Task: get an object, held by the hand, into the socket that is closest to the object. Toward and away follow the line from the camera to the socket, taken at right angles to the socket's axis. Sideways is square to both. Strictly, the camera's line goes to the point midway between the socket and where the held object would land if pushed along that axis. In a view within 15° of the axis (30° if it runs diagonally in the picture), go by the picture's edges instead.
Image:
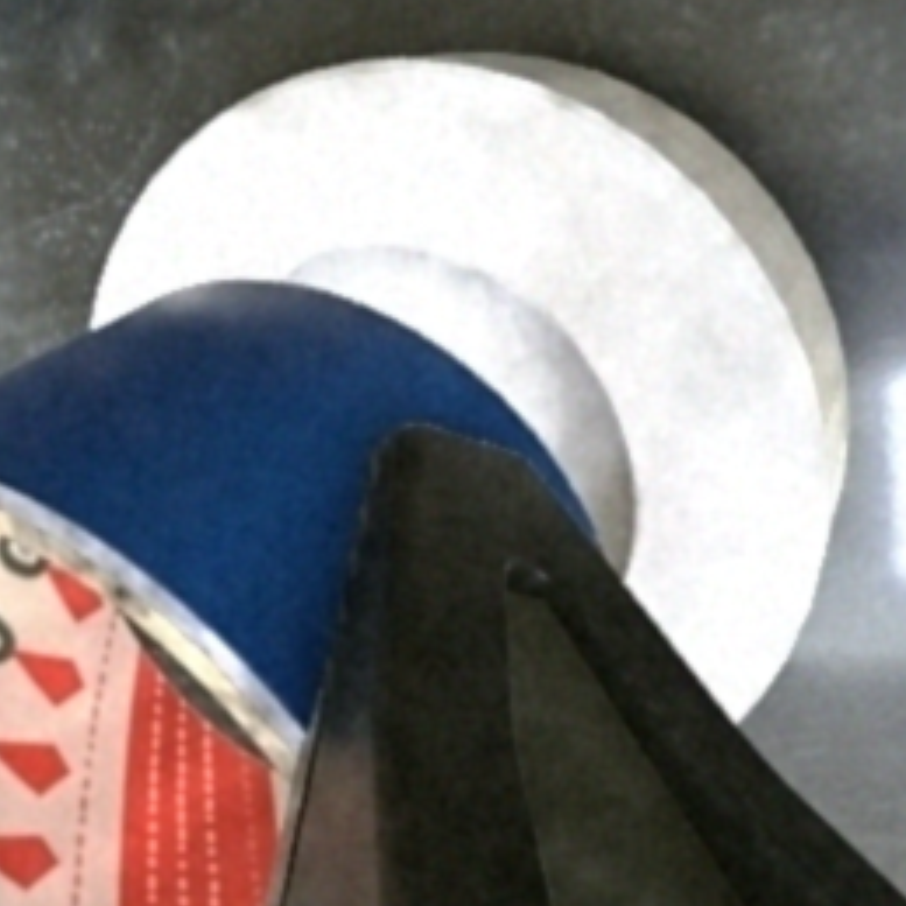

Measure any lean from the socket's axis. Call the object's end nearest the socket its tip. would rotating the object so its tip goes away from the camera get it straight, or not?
yes
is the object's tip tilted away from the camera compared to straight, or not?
no
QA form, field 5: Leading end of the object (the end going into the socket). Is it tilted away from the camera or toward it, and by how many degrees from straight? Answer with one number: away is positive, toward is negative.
-4.1°
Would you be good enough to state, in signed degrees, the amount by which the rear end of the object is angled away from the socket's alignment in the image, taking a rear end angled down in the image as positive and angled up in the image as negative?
+2.9°
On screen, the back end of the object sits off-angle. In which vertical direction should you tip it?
Up
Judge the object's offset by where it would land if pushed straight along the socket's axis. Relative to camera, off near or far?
Near
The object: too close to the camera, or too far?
Too close
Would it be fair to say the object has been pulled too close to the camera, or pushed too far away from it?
pulled
